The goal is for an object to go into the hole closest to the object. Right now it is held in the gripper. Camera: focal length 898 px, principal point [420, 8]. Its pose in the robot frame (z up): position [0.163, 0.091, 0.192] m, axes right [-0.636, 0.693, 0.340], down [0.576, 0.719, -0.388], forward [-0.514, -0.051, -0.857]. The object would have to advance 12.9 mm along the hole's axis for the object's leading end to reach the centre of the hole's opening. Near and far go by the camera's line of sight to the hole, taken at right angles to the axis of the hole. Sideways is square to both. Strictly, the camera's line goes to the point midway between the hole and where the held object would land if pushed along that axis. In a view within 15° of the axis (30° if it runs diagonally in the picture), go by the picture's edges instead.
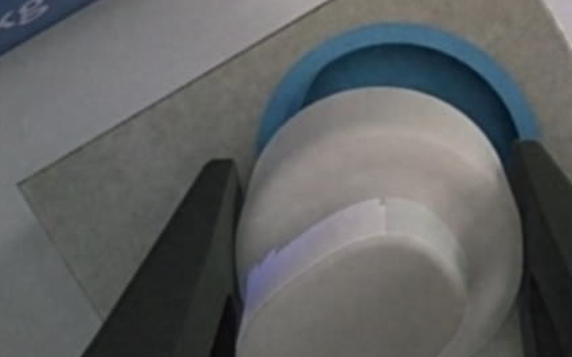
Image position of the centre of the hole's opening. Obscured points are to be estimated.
[397, 166]
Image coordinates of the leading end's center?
[378, 209]
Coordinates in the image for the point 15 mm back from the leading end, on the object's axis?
[381, 270]
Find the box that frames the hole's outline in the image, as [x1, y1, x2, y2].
[275, 42, 523, 286]
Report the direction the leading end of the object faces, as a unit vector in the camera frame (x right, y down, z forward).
[-0.06, -0.24, 0.97]
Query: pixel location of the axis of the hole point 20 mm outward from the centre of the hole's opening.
[378, 213]
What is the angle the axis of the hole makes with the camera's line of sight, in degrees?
18
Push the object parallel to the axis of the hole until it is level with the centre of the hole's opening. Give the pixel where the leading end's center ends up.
[391, 179]
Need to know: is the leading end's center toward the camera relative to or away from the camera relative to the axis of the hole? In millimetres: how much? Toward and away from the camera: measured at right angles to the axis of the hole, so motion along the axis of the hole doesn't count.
2.1 mm away
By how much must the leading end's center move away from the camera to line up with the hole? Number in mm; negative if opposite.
-2.1
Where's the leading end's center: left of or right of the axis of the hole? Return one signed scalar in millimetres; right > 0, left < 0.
-0.2
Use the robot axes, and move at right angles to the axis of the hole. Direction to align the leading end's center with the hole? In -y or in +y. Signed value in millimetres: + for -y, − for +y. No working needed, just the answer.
0.7
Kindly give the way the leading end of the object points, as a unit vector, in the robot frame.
[-0.60, -0.27, -0.76]
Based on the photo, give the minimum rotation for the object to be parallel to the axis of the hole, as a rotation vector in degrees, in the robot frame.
[9, 1, -7]
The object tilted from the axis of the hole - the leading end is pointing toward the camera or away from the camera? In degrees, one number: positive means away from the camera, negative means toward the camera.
-4
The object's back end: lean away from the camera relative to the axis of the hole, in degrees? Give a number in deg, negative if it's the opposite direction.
4
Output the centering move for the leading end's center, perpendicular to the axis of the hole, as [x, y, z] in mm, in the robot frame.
[-1.5, -0.7, 1.3]
